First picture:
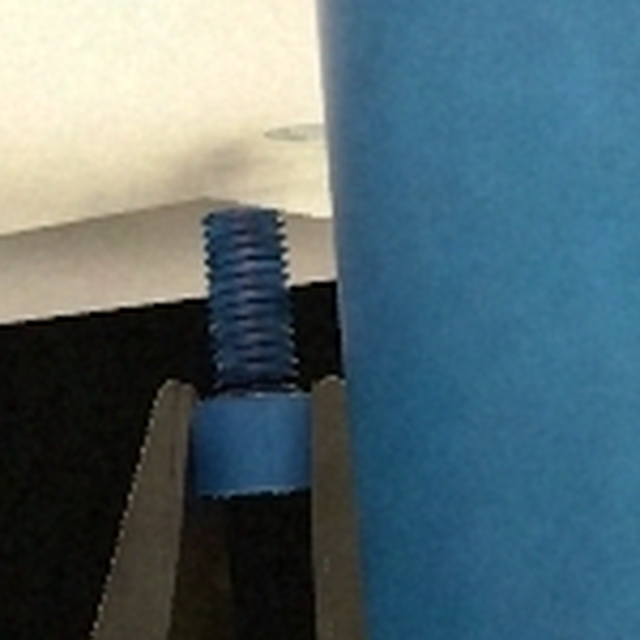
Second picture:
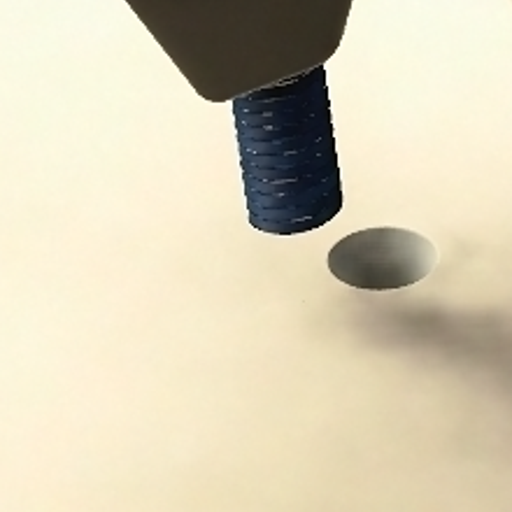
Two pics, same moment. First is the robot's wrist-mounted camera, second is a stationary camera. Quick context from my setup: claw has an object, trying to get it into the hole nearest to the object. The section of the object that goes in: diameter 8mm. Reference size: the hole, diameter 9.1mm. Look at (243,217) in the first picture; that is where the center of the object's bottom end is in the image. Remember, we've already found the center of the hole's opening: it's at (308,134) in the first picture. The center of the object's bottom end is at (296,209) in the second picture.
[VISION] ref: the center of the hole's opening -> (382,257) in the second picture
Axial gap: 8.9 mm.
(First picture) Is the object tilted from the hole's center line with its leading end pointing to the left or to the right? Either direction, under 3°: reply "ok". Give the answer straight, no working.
ok
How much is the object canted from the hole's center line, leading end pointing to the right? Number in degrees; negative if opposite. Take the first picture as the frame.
-1
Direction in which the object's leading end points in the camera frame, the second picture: [0.13, 0.83, 0.54]
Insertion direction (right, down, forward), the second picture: [0.07, 0.82, 0.57]
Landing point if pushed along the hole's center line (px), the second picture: (302,297)
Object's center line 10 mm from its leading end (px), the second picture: (281,107)
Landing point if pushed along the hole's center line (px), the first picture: (237,128)
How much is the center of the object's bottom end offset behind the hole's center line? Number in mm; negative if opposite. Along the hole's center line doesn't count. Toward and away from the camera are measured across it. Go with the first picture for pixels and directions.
-5
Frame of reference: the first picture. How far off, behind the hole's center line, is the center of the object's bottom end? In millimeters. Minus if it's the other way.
-5
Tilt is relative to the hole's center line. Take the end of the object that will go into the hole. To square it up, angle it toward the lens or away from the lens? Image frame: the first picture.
Toward the lens
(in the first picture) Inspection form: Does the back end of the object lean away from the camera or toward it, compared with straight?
The back end leans 4° toward the camera.
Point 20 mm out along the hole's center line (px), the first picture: (324,333)
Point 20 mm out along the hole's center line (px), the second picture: (369,57)
